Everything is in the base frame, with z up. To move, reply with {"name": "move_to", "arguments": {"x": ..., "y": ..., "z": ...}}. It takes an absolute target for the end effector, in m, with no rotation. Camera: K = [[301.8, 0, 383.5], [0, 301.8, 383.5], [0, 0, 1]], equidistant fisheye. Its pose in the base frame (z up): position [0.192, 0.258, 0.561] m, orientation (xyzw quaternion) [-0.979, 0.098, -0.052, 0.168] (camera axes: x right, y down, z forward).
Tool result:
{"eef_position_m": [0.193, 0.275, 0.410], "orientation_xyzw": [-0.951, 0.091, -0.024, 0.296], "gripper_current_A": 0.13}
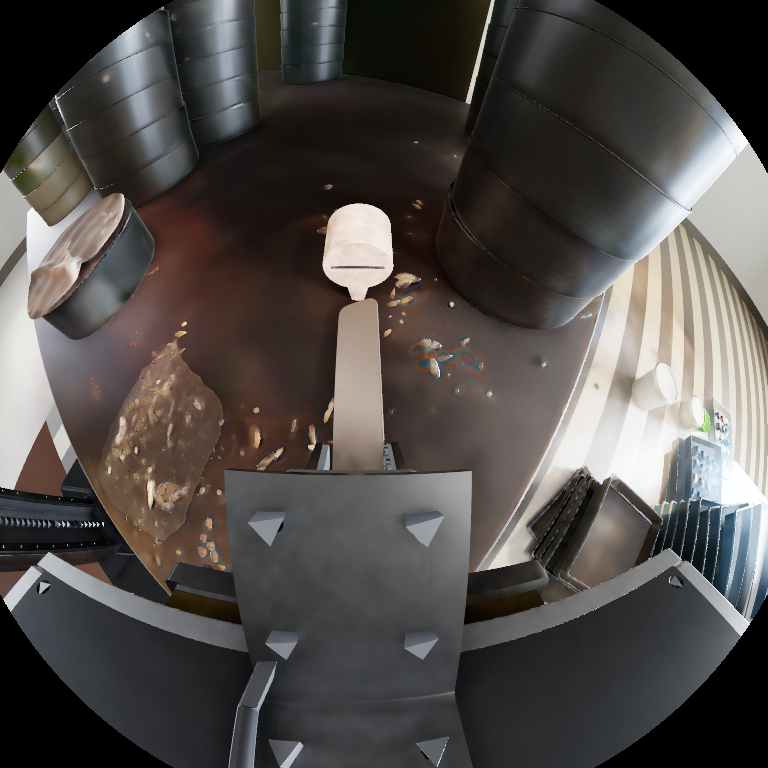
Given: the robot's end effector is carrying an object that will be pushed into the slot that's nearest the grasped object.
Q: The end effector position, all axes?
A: [0.193, 0.275, 0.410]
